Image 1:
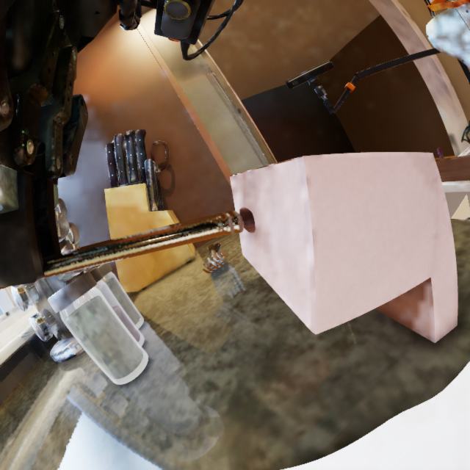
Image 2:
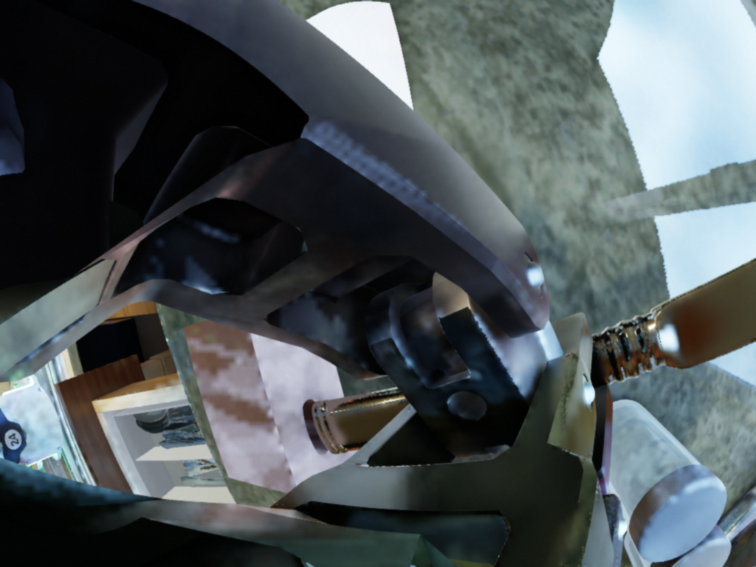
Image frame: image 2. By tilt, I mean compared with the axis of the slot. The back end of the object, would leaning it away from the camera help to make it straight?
Yes

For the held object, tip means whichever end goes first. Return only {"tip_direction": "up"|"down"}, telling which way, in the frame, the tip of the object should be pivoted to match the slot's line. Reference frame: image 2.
{"tip_direction": "up"}

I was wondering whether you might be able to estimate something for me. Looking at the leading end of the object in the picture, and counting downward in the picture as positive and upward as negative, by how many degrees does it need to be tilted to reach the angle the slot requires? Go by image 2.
-7°

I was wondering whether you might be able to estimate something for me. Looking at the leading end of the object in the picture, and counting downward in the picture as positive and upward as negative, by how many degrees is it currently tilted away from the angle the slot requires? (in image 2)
+7°
